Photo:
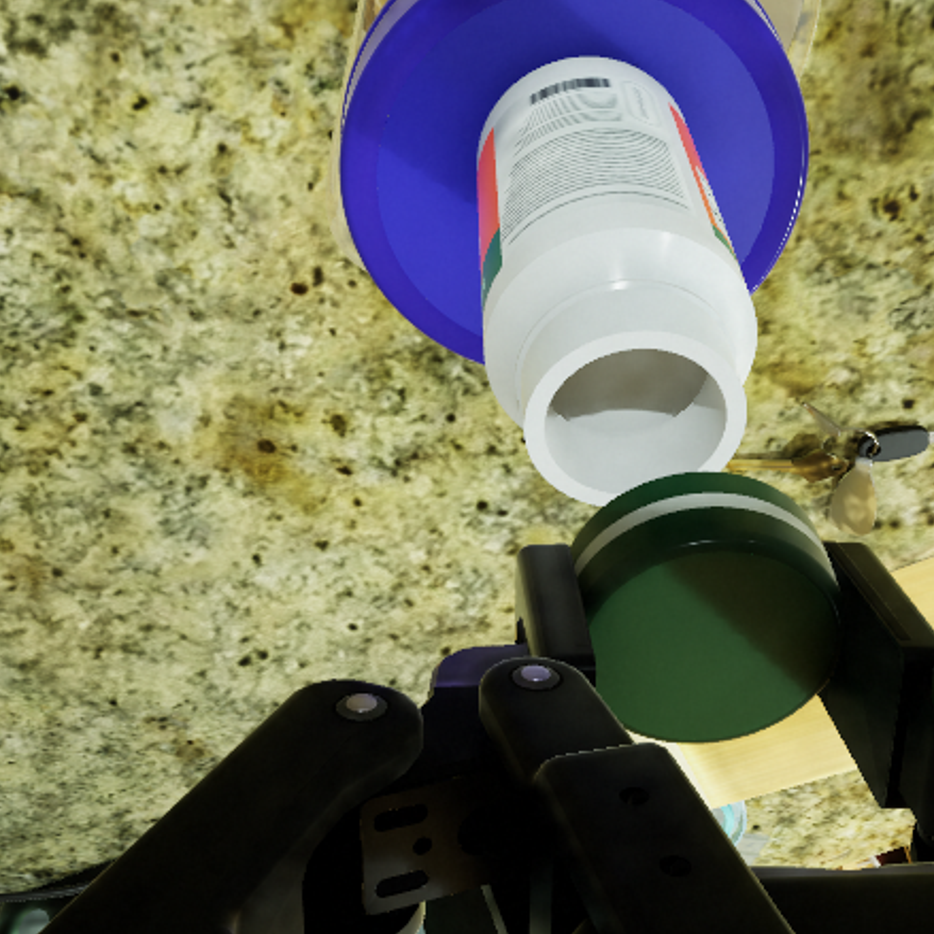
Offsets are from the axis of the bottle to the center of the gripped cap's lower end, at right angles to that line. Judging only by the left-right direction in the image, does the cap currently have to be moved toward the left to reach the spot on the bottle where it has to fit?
Yes
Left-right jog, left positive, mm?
3.7 mm
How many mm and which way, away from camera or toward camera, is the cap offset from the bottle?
1.6 mm away from the camera.
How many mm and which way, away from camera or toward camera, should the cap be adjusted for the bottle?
1.6 mm toward the camera.
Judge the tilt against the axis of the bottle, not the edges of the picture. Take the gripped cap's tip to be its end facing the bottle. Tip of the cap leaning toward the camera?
No
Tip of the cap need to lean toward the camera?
Yes
